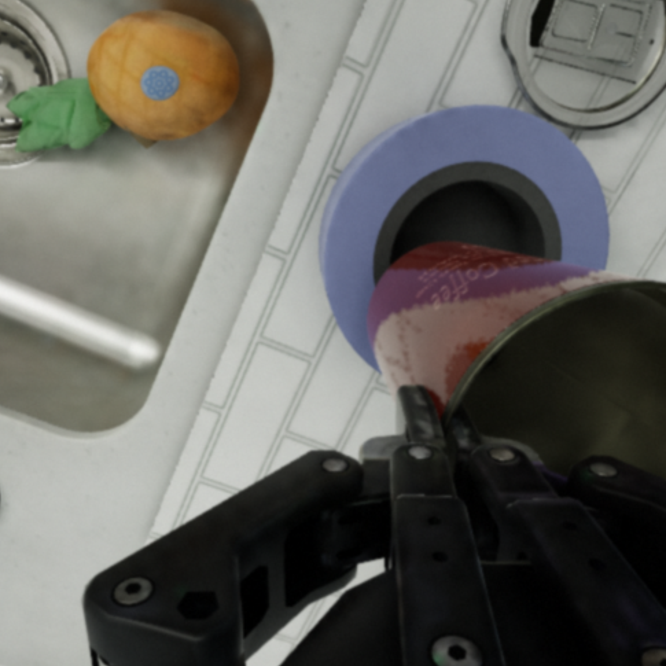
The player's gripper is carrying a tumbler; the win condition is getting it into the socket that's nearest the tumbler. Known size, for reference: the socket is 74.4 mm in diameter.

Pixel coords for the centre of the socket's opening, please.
(467, 262)

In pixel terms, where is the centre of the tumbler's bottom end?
(440, 317)

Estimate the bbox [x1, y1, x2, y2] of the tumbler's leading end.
[366, 240, 512, 387]

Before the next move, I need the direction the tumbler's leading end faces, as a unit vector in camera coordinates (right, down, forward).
[-0.10, -0.35, 0.93]

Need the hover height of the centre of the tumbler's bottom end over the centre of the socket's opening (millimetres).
16.7 mm

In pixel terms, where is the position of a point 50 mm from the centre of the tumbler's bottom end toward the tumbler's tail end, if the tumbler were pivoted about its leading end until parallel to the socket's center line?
(471, 351)

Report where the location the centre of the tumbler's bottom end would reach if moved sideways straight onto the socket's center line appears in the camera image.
(478, 269)

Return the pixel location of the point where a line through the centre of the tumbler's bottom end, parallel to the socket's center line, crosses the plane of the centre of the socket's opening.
(431, 308)

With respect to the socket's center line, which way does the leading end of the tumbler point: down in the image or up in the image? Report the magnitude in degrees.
down, 1 degree

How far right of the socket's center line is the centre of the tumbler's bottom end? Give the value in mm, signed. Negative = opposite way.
-15.5

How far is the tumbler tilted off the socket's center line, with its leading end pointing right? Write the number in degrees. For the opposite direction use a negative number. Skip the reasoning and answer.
-3

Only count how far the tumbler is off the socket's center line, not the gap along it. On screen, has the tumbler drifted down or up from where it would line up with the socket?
Down
